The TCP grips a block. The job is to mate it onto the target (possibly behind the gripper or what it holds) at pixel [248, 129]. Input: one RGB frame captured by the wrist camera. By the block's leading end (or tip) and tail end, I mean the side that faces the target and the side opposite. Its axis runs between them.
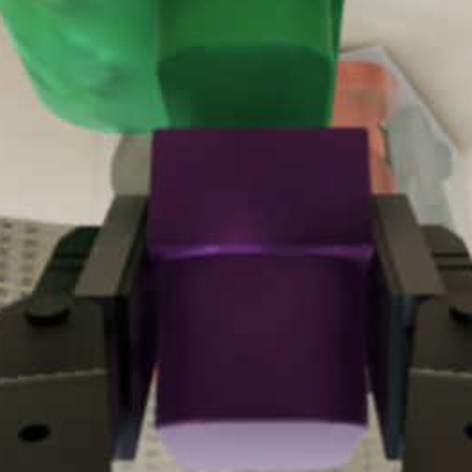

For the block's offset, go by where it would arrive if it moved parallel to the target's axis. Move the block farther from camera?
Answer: No
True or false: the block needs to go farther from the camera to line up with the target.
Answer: False
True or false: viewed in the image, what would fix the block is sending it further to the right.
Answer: False
